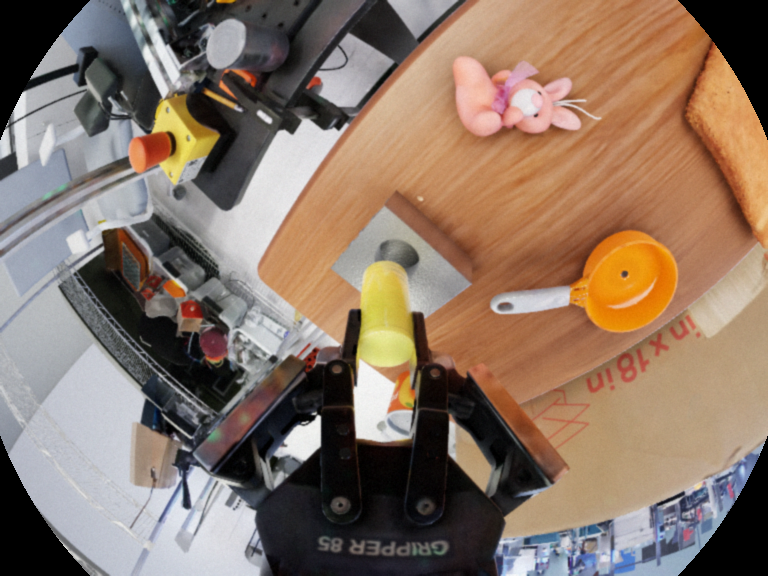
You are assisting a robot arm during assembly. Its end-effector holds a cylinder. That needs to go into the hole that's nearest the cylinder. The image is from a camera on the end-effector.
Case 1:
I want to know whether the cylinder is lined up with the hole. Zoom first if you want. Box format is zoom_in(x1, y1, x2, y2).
zoom_in(290, 190, 500, 400)
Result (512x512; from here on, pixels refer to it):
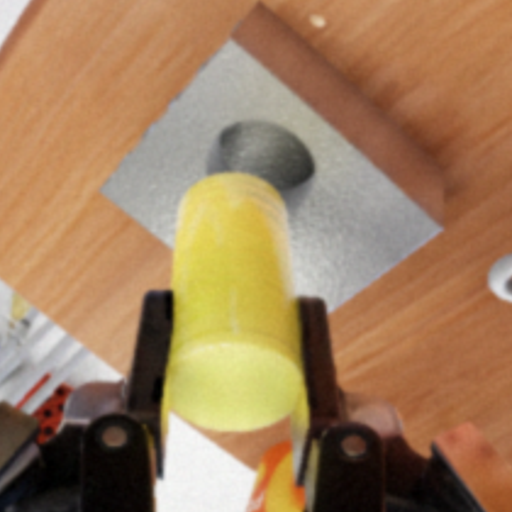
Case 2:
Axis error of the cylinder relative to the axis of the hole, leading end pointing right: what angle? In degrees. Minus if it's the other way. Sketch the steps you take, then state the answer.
Leading end at (232, 216)
50 mm back along its center line: (233, 356)
If it were straight, that would be at (175, 342)
The difference has a component of 59.1 px right
At about 4.66 px/mm, that's 59.1 / 4.66 = 12.7 mm
Its rear end leans asin(12.7 / 50) = 15° that way, so its leading end points left
So: -15
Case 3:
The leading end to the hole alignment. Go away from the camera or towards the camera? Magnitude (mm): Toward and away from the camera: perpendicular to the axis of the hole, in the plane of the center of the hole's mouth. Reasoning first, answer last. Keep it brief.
Leading end at (232, 216), hole at (259, 170)
Gap along the axis ≈ 16.8 mm
Pushed straight in, it lands at (246, 185)
Its miss has a component of 19.0 px away from the camera
Scale that way ≈ 2.94 px/mm
Offset = 19.0 / 2.94 = 6.5 mm
So: towards, 6.5 mm
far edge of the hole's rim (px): (241, 212)
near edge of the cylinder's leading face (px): (250, 173)
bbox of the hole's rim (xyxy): [206, 119, 315, 217]
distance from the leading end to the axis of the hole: 6.7 mm
